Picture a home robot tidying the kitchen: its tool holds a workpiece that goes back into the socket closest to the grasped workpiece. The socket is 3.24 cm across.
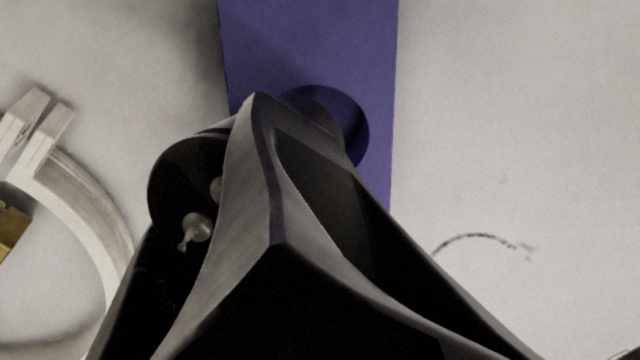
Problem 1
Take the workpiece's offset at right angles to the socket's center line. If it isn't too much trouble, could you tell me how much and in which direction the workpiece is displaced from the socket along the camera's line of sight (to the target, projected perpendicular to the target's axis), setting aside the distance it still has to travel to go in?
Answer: 3 mm toward the camera
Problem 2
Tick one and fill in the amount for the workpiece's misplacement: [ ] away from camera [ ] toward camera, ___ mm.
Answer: Toward camera, 3 mm
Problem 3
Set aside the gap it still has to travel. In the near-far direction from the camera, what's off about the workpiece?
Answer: It's too near the camera.
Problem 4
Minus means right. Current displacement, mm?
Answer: 5 mm
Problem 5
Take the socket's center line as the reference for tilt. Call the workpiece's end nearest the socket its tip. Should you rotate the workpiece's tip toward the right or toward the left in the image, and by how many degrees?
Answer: Toward the left, 18°
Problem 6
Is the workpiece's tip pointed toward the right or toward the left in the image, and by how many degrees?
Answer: Toward the right, 18°
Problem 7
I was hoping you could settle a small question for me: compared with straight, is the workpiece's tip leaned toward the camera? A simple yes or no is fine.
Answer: No
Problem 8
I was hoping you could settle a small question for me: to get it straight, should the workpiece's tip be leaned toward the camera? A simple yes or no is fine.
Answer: Yes
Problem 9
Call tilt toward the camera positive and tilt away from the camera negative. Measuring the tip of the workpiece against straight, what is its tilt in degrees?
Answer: -13°
